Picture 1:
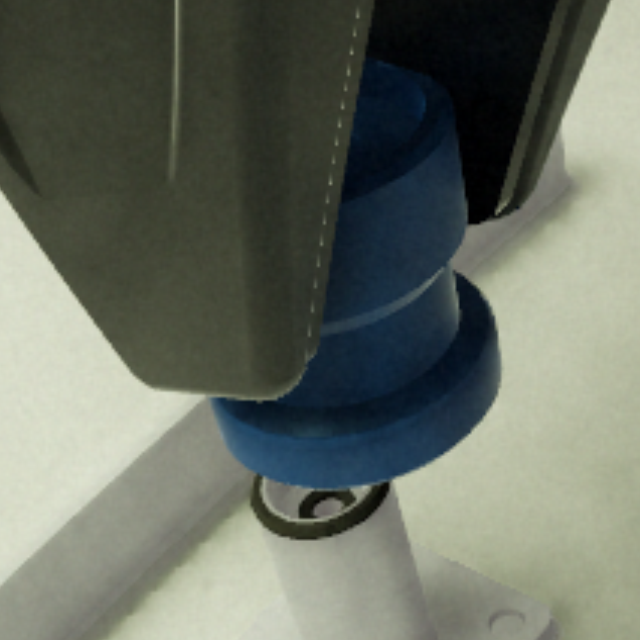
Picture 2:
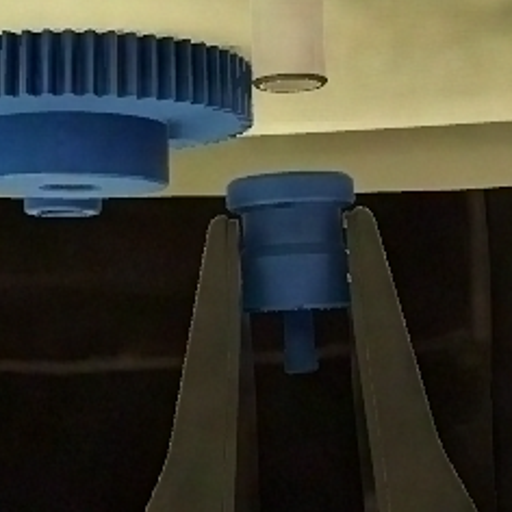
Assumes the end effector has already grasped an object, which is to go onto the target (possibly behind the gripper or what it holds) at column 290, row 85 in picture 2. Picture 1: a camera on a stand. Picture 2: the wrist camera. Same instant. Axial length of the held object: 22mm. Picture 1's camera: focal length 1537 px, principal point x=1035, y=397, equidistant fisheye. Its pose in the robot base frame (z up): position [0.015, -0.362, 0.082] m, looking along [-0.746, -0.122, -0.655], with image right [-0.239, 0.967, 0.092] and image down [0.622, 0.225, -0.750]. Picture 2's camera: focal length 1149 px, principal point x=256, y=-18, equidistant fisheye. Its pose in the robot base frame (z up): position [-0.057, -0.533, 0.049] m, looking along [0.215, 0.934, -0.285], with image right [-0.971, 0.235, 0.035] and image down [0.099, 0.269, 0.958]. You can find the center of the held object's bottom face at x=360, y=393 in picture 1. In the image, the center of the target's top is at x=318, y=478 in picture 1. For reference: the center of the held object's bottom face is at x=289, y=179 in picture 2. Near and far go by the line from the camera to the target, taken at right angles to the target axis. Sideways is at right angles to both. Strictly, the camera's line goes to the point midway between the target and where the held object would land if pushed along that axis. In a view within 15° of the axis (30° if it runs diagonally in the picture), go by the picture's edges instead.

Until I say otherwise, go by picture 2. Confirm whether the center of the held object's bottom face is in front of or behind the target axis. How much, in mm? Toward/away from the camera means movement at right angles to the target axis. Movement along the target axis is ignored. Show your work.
Picture 2: leading end at x=289, y=179, target at x=290, y=85
Picture 1: leading end at x=360, y=393, target at x=318, y=478
Let g be the gap along the axis, d the offset away from picture 2's camera, and s the offset to the right in picture 2
s ≈ -0.5 mm
In picture 2 it looks 10.8 mm out along the axis: 0.98 g + 0.2 d = 10.8
In picture 1 it looks 3.3 mm out along the axis: 0.75 g - 0.56 d + 0.36 s = 3.3
Solving: g = 9.7 mm, d = 6.7 mm
=> Behind, 6.7 mm
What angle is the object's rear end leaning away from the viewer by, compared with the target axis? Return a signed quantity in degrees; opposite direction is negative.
-1
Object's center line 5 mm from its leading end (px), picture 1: x=341, y=311
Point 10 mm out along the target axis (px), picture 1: x=278, y=338
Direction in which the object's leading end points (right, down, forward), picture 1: [-0.09, 0.77, 0.64]
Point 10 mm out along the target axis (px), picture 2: x=294, y=174
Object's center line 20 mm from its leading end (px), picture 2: x=299, y=351
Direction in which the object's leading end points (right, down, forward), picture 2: [-0.05, -0.95, 0.30]
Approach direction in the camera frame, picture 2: [-0.03, -0.96, 0.28]
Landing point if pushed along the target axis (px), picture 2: x=286, y=97
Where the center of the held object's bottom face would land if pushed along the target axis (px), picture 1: x=396, y=530
